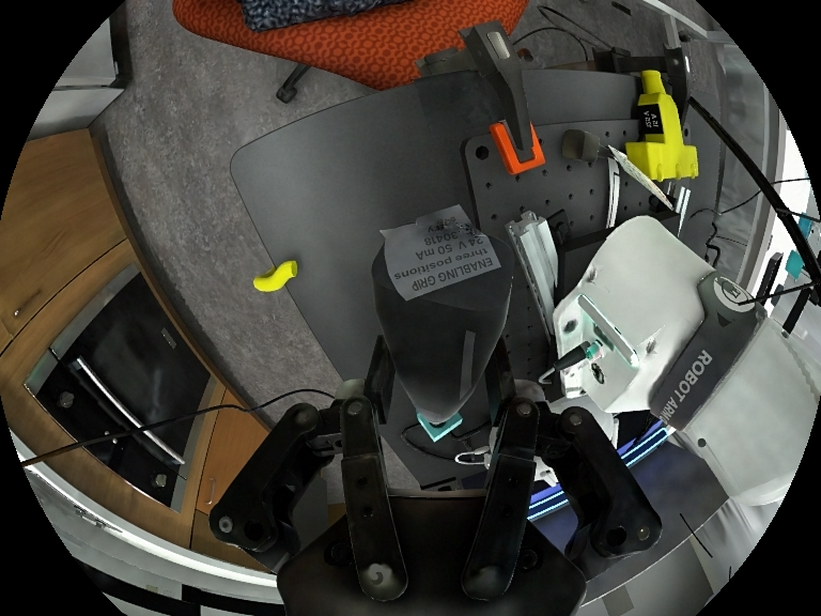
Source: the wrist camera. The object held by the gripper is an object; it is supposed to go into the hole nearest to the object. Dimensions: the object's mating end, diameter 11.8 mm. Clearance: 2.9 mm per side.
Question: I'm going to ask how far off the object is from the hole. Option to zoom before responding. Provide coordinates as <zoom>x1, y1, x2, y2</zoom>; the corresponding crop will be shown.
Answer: <zoom>380, 370, 490, 480</zoom>
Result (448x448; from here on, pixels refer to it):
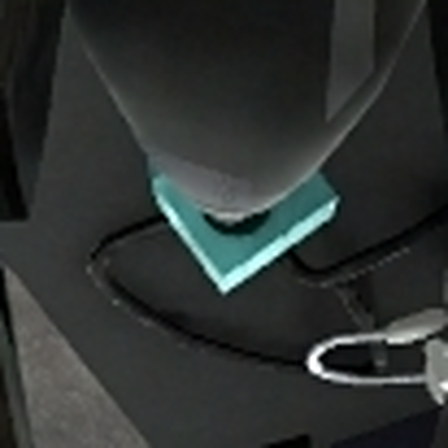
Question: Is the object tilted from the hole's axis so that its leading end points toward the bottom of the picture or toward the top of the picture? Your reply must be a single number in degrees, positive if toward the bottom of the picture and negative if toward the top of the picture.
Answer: 1
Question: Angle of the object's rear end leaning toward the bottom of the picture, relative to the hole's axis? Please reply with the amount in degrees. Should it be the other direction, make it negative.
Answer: -1
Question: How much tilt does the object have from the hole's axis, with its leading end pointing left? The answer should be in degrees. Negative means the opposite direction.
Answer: 1
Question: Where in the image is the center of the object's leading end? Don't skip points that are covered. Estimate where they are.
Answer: x=228, y=203
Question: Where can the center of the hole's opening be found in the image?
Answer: x=236, y=201
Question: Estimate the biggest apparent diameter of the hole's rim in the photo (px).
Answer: 73
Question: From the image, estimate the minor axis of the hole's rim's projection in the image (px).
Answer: 70
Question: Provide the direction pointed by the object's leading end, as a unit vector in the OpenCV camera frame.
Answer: [0.06, 0.57, 0.82]
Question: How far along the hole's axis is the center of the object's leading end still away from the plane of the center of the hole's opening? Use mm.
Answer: Hard to tell from nearly end-on: about 2 to 32 mm. A look from the side would settle it.
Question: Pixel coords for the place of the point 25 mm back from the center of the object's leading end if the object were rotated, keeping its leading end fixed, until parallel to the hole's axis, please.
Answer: x=228, y=180
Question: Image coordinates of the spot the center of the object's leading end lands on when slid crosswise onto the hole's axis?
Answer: x=236, y=193
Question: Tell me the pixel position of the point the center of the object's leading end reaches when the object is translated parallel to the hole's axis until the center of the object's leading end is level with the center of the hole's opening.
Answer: x=228, y=210
